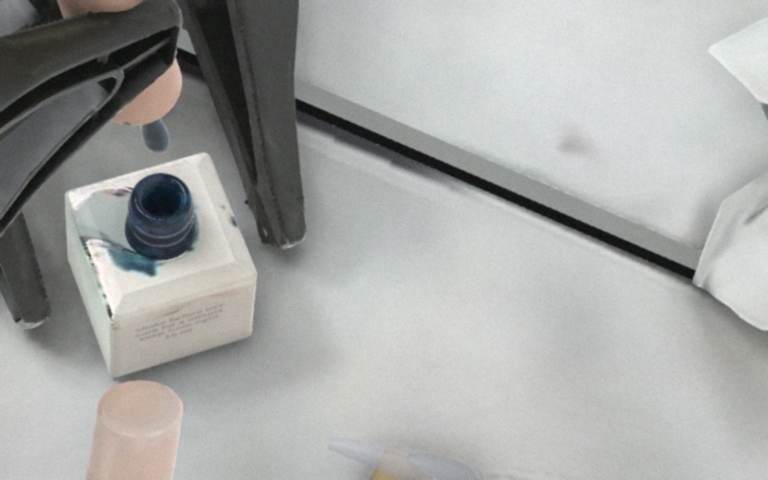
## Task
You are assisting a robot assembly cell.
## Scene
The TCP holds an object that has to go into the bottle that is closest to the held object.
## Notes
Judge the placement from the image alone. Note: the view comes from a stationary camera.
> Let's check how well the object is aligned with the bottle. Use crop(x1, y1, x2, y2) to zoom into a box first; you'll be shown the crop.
crop(40, 10, 340, 310)
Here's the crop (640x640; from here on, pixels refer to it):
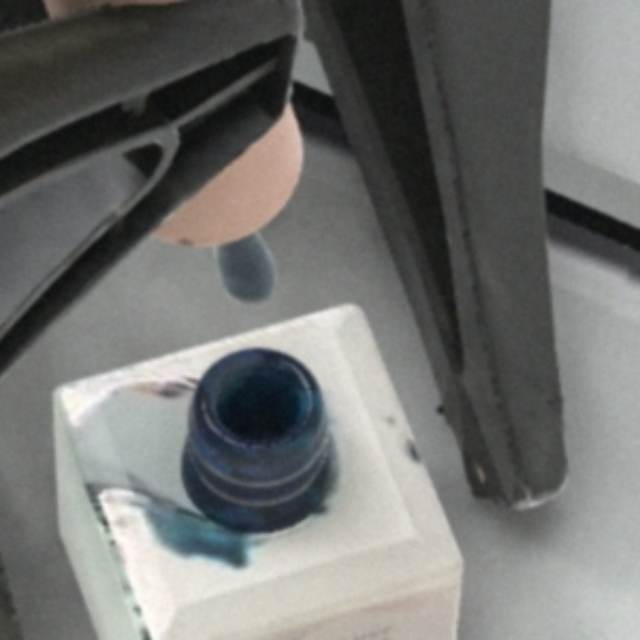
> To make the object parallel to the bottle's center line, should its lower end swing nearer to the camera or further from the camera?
nearer
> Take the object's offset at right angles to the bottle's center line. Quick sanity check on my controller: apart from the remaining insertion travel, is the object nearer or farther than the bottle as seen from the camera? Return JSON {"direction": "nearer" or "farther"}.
{"direction": "nearer"}
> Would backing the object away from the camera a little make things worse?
No
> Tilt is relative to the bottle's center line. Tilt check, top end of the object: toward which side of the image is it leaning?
Left
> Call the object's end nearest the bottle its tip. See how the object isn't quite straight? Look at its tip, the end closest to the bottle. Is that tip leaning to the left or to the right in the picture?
Right
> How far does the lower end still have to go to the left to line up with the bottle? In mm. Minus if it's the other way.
-0.7
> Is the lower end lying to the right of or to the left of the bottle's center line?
left
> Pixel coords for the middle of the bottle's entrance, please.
(258, 399)
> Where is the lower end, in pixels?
(252, 287)
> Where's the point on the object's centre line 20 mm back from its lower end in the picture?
(215, 186)
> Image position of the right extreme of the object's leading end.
(279, 286)
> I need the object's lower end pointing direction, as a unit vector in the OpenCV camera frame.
[0.07, 0.37, 0.93]
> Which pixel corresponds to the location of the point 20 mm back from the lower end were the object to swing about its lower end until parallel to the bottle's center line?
(255, 162)
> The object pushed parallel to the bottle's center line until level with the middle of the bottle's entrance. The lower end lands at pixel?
(250, 425)
